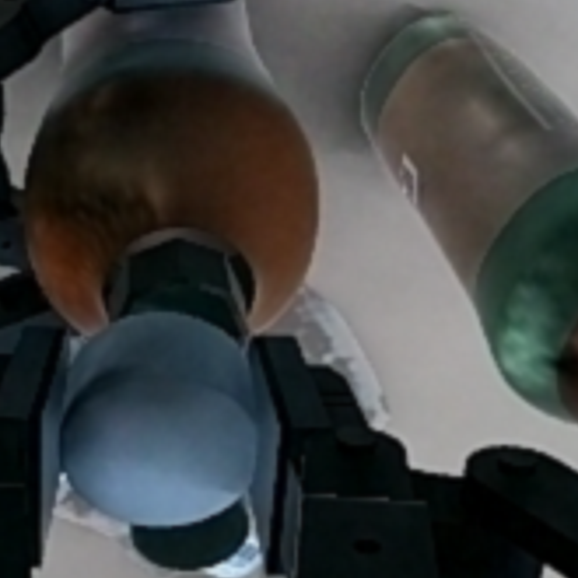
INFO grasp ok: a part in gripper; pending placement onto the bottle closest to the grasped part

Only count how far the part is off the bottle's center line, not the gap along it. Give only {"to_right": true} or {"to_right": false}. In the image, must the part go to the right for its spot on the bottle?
{"to_right": true}
